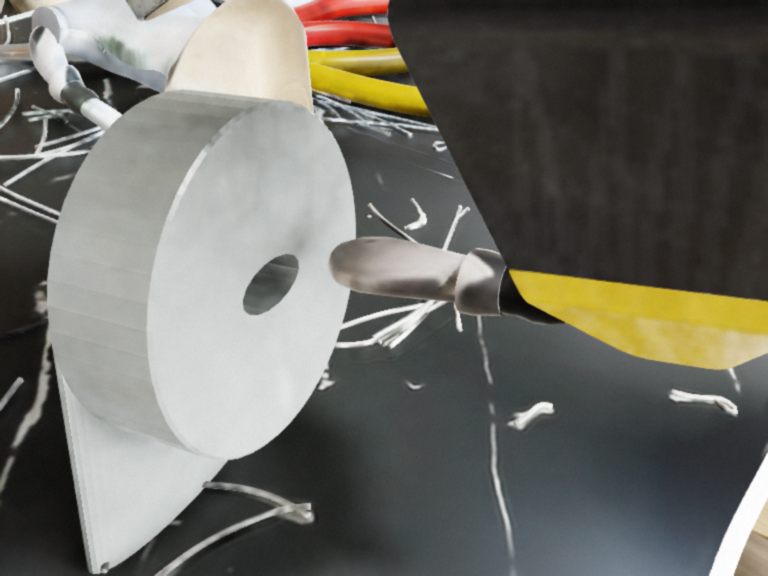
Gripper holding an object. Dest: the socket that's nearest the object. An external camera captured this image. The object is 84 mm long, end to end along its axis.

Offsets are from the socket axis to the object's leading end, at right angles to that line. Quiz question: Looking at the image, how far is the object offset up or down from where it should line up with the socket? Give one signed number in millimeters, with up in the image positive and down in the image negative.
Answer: +7.3 mm
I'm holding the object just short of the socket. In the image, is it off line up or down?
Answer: up
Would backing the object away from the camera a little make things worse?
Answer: Yes
